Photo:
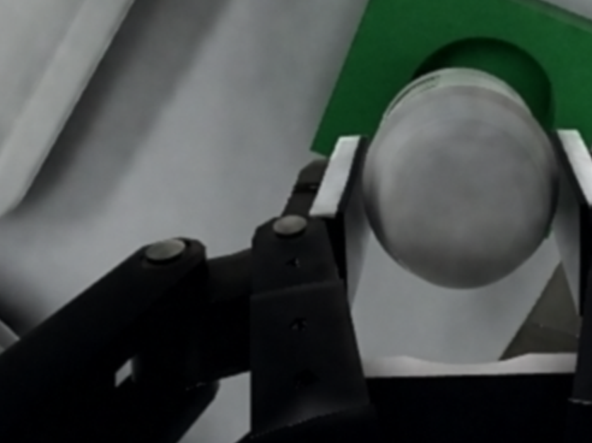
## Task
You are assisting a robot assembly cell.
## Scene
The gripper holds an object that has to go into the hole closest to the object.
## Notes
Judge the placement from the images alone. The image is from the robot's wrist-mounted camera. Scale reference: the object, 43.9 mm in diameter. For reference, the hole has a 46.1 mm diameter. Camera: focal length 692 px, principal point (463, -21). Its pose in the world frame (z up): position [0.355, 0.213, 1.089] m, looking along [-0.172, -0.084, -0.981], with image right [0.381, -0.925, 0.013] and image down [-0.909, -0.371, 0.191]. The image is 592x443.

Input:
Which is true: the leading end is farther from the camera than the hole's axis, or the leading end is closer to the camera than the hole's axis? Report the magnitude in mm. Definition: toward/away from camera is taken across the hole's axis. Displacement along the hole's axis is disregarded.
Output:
1 mm farther

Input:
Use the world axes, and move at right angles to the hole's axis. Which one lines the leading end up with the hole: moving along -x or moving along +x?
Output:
+x

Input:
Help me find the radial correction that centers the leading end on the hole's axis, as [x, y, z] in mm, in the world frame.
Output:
[4.1, -5.6, 0.0]

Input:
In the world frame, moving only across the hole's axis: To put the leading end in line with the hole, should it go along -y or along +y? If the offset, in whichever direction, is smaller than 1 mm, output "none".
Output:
-y

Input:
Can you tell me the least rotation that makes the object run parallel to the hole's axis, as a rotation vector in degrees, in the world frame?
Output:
[6, -16, 0]

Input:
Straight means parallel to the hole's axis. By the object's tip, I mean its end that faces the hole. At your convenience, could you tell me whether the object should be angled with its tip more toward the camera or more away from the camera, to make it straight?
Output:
Toward

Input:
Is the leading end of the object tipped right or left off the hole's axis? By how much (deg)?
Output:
1° left

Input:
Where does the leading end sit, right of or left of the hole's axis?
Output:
Left

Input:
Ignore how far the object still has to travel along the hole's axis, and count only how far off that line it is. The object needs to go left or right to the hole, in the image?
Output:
Right
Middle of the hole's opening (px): (479, 109)
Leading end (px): (458, 149)
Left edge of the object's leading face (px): (376, 154)
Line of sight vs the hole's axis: 22°
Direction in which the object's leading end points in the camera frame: [-0.02, 0.11, 0.99]
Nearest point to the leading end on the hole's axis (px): (483, 143)
